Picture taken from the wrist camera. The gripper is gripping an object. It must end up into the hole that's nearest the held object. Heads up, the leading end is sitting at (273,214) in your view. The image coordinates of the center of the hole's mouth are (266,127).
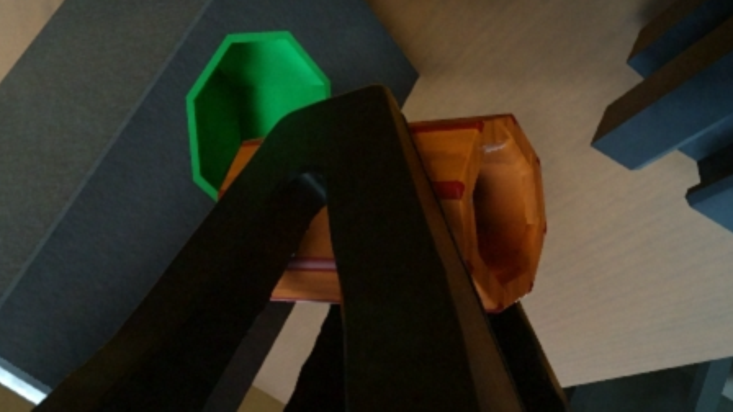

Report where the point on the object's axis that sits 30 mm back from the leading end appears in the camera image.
(475,211)

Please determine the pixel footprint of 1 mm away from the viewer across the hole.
5.5

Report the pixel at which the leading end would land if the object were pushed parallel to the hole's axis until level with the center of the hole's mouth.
(254,212)

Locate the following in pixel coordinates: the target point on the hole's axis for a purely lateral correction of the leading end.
(285,128)

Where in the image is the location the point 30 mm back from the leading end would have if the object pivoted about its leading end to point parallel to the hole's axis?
(453,240)

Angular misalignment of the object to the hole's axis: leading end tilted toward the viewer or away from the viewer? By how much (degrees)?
toward, 8 degrees

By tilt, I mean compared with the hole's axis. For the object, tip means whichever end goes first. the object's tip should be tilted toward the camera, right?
no

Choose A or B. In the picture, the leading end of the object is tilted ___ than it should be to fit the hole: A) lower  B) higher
A

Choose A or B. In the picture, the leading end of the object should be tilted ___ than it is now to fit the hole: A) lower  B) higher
B

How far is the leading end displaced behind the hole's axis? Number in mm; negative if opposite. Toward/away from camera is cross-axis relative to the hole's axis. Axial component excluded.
-1
